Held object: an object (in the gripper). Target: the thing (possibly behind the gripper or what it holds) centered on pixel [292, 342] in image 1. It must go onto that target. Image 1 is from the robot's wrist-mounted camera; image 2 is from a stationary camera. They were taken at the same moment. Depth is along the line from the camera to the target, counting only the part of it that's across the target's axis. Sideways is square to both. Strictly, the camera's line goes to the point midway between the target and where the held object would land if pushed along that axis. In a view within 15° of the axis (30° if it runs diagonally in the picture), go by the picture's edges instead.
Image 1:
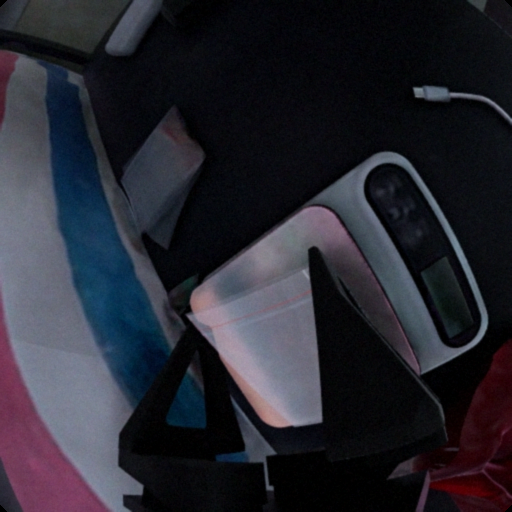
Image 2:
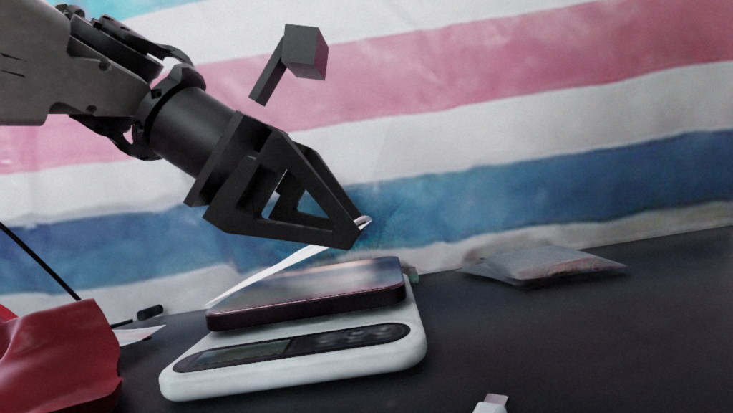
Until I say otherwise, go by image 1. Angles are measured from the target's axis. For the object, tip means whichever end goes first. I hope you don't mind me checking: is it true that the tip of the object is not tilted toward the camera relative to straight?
No
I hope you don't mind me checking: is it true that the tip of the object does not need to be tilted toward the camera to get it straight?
Yes
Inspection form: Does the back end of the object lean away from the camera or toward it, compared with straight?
The back end leans 8° away from the camera.
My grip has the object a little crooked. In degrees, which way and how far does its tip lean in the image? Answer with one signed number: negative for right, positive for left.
14°
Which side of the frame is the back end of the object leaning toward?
Right
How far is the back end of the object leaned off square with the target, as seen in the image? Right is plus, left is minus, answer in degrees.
14°
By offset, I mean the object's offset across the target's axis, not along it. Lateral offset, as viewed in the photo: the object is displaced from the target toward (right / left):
Right
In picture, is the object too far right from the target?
Yes
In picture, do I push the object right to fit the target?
No
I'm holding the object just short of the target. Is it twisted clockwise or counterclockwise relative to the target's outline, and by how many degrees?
Clockwise, 2 degrees.
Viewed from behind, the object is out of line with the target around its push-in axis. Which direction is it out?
Clockwise
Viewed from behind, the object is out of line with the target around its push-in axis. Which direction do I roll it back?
Counterclockwise
